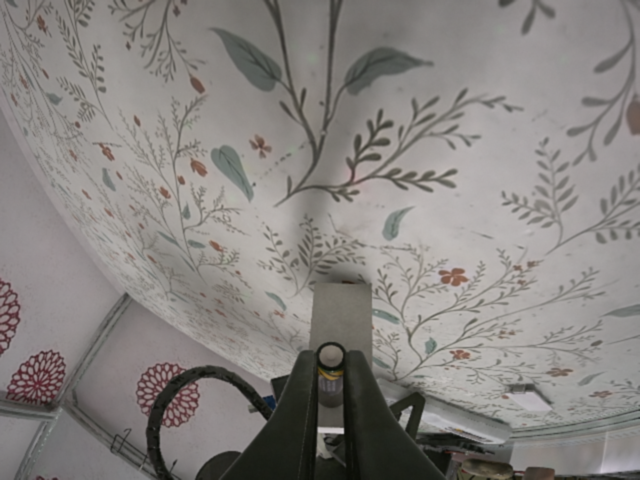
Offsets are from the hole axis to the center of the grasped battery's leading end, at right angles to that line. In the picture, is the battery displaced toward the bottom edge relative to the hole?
No
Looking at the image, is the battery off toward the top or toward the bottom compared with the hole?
It's off toward the top of the image.
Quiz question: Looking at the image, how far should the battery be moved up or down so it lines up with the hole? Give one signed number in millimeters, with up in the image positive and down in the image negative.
-1.6 mm
